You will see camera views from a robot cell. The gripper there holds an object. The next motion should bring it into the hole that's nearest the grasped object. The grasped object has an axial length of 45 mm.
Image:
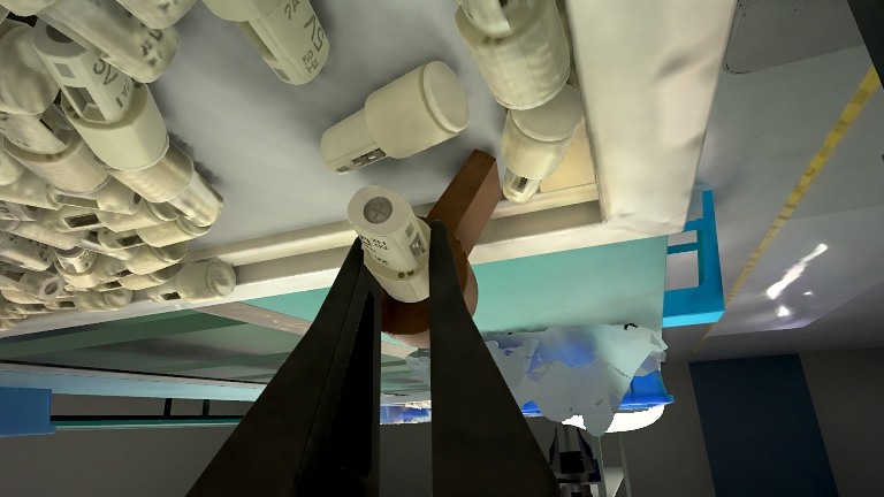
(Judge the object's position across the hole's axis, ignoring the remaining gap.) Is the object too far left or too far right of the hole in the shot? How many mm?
Right, 4.6 mm
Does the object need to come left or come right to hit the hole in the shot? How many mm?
Left, 4.6 mm
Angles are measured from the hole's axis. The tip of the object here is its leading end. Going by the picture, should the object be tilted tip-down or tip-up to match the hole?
tip-up
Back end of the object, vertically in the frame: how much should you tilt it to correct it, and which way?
1.8°, down
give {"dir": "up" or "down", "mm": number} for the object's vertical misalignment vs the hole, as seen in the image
{"dir": "down", "mm": 3.5}
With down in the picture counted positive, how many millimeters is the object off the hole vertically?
3.5 mm
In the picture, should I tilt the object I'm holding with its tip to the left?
No
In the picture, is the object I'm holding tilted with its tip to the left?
Yes
